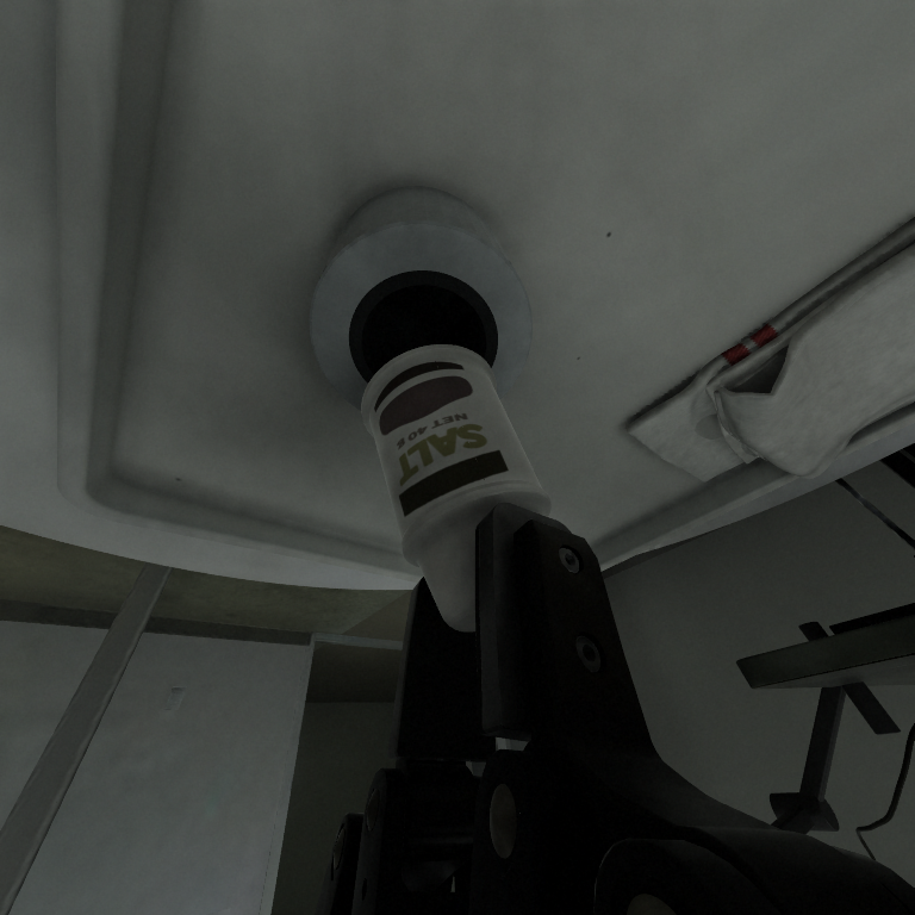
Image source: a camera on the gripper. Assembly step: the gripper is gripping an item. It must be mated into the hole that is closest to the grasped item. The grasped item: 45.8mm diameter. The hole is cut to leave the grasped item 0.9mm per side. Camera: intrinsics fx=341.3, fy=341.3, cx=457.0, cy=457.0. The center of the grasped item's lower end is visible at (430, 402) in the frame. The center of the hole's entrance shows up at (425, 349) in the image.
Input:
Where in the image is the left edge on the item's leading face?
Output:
(362, 416)

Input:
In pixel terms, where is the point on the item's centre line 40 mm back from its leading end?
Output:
(467, 502)

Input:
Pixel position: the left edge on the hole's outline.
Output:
(362, 352)

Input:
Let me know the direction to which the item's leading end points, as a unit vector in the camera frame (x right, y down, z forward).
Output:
[-0.30, -0.77, 0.56]

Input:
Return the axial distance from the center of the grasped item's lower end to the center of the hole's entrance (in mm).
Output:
28.3 mm

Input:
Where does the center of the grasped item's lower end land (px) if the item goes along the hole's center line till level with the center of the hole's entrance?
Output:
(427, 357)

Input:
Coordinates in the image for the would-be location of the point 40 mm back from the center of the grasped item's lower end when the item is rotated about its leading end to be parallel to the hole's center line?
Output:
(437, 499)

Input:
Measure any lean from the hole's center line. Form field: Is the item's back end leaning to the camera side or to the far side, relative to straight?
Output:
The back end leans 6.3° to the far side.

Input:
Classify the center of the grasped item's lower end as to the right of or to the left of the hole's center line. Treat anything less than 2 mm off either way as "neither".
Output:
neither

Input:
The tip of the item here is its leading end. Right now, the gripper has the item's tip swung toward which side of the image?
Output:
Left

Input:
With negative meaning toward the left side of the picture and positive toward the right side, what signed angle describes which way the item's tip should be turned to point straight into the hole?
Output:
+11.7°

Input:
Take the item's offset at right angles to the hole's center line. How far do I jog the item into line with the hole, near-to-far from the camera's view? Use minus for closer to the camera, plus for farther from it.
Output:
-3.4 mm
